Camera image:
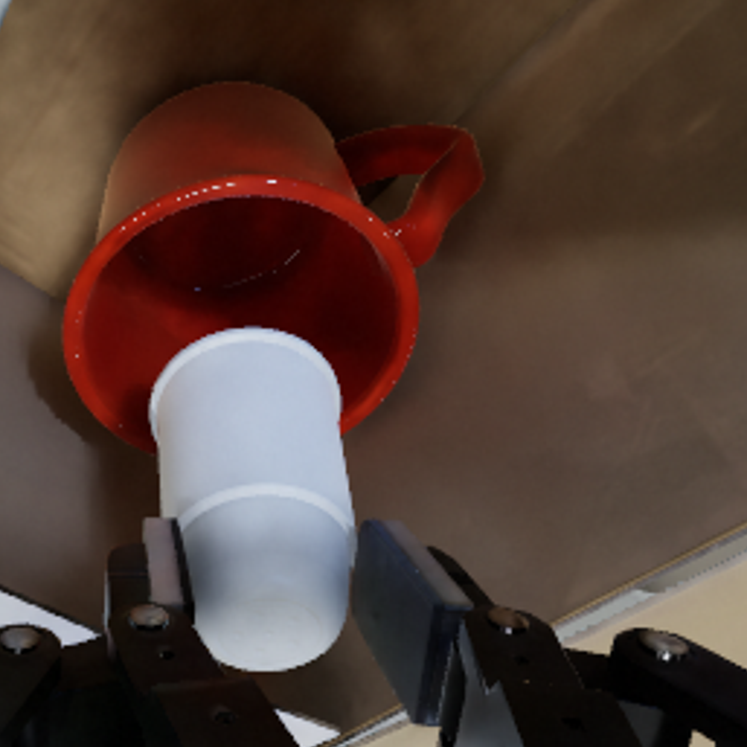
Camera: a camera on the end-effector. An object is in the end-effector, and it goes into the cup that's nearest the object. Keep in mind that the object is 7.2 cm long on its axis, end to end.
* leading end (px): [243, 406]
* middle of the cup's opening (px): [236, 346]
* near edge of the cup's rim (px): [221, 198]
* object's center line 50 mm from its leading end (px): [258, 550]
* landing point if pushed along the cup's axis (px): [238, 356]
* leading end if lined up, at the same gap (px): [240, 396]
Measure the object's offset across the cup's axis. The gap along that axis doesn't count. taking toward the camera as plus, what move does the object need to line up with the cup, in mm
+3 mm
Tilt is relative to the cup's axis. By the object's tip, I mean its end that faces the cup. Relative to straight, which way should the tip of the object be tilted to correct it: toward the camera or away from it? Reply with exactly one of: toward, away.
toward
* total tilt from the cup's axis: 5 degrees
